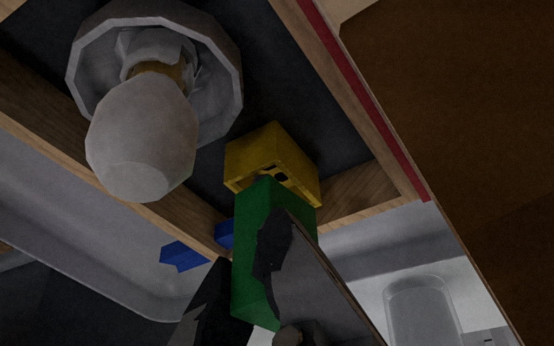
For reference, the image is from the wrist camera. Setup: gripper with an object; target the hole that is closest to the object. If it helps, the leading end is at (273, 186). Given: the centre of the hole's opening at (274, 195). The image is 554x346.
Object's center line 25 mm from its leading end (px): (274, 238)
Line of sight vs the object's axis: 51.9°

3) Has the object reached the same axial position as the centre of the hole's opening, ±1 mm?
No
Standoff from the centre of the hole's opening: 3.1 mm
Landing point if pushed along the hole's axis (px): (272, 181)

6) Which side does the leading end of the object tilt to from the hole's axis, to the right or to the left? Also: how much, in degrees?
Right, 0.8°

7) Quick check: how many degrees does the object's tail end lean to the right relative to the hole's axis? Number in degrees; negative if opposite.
-0.8

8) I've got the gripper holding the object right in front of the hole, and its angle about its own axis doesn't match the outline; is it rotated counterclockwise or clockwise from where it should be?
It's rotated 8.6° counterclockwise from where it should be.

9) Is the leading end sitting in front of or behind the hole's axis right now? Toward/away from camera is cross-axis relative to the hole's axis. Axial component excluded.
In front

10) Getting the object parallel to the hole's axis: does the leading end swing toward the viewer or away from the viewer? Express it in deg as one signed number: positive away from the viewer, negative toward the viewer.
0.4

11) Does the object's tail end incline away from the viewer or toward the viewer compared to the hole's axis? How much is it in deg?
Away, 0.4°
